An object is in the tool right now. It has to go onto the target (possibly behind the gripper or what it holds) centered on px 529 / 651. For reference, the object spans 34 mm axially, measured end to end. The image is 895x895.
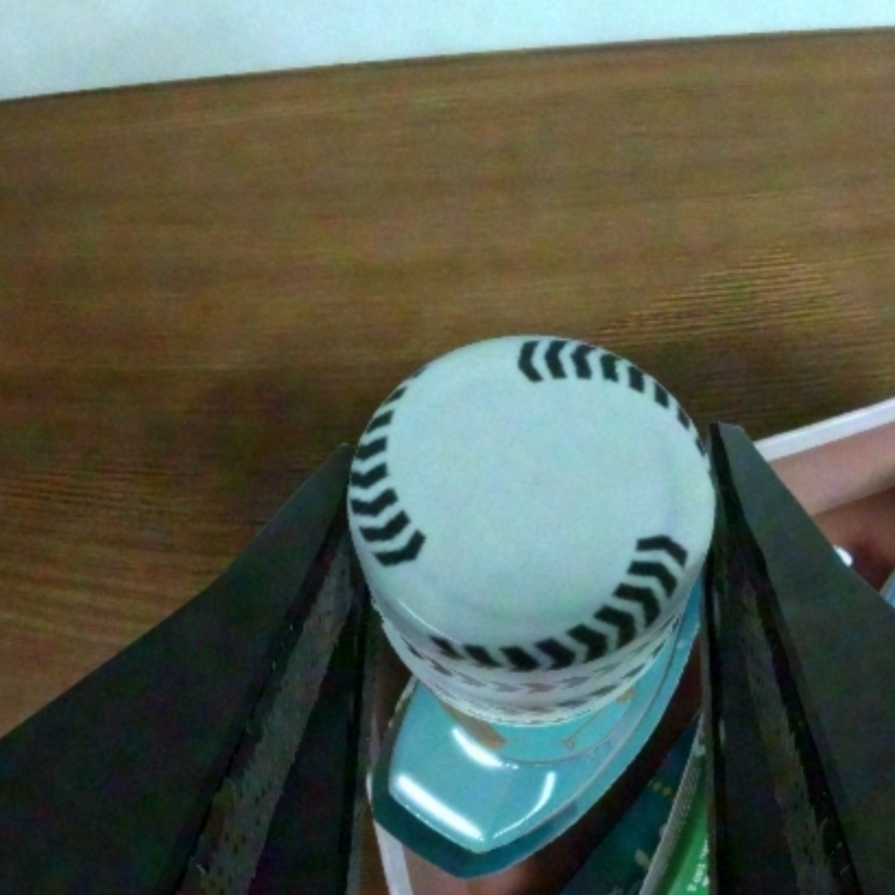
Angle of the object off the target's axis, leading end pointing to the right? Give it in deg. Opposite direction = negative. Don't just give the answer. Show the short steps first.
Leading end at [527, 592]
30 mm back along its center line: [530, 500]
If it were straight, that would be at [505, 532]
The difference has a component of 24.4 px to the right
At about 11.74 px/mm, that's 24.4 / 11.74 = 2.1 mm
Its upper end leans asin(2.1 / 30) = 4° that way, so its leading end points to the left
Answer: -4
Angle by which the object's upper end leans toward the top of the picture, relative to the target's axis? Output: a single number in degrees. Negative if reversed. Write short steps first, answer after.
Leading end at [527, 592]
30 mm back along its center line: [530, 500]
If it were straight, that would be at [505, 532]
The difference has a component of 32.5 px toward the top of the picture
At about 11.05 px/mm, that's 32.5 / 11.05 = 2.9 mm
Its upper end leans asin(2.9 / 30) = 6° that way, so its leading end points toward the bottom of the picture
Answer: 6
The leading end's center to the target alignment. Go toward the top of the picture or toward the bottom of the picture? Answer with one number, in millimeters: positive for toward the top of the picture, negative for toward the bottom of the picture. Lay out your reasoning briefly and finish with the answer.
Leading end at [527, 592], target at [529, 651]
Gap along the axis ≈ 5.9 mm
Pushed straight on, it lands at [530, 600]
Its miss has a component of 50.7 px toward the top of the picture
Scale that way ≈ 7.9 px/mm
Offset = 50.7 / 7.9 = 6.4 mm
Answer: -6.4
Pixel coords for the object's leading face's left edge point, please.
[386, 586]
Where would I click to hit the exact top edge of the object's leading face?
[528, 467]
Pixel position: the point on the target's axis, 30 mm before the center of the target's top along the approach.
[509, 615]
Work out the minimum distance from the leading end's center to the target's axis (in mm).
6.4
